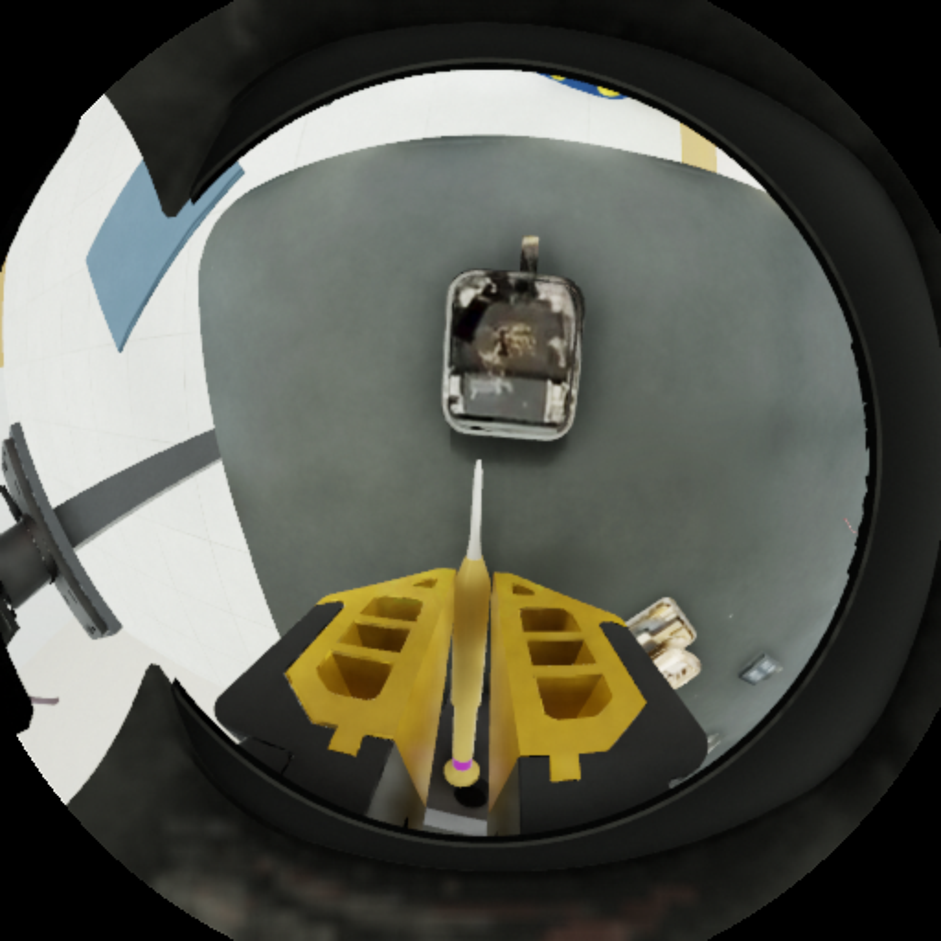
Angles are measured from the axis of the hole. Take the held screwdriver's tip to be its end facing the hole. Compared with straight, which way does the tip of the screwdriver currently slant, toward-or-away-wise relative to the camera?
Toward the camera

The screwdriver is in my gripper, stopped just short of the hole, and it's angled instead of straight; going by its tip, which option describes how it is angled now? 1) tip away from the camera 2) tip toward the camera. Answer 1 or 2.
2

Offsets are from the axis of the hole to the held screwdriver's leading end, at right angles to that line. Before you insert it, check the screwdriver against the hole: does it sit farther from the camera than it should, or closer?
Farther

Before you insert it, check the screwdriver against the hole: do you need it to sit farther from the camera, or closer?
Closer

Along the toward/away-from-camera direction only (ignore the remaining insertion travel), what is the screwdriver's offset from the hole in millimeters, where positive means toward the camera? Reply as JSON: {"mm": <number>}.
{"mm": -5.2}

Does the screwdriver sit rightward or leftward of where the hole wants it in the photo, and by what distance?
Leftward, 6.6 mm

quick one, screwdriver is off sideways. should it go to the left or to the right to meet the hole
to the right

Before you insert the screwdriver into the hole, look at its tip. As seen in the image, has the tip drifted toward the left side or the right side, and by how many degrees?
The right side, 7 degrees
